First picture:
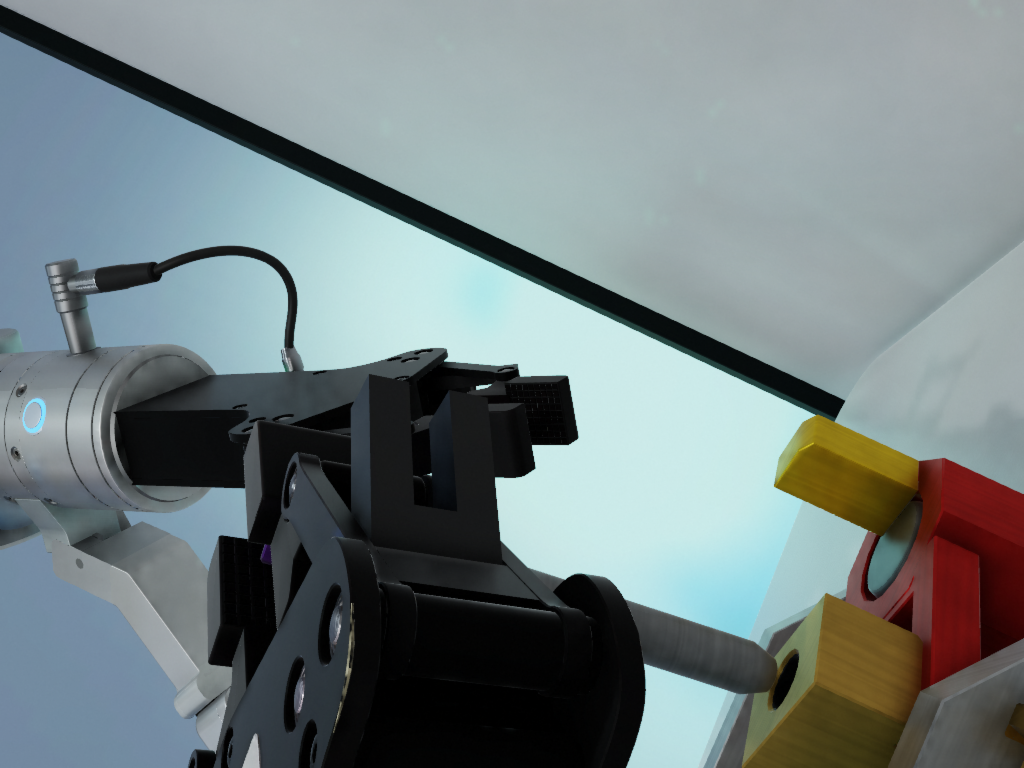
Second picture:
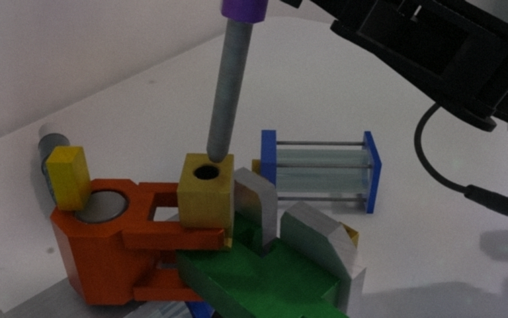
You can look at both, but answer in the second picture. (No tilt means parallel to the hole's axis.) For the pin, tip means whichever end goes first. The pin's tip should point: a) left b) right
b
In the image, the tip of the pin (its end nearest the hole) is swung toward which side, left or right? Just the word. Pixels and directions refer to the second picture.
left
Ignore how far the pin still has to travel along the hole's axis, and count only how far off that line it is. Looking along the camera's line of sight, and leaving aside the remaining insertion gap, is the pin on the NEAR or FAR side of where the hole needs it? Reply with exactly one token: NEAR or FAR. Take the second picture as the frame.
FAR
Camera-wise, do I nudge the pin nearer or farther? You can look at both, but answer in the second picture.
nearer
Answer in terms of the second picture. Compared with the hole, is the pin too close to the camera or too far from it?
Too far
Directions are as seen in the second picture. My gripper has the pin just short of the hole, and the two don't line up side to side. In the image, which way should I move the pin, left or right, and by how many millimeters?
Left, 3 mm
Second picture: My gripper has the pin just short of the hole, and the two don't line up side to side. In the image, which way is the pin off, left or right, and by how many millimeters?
Right, 3 mm
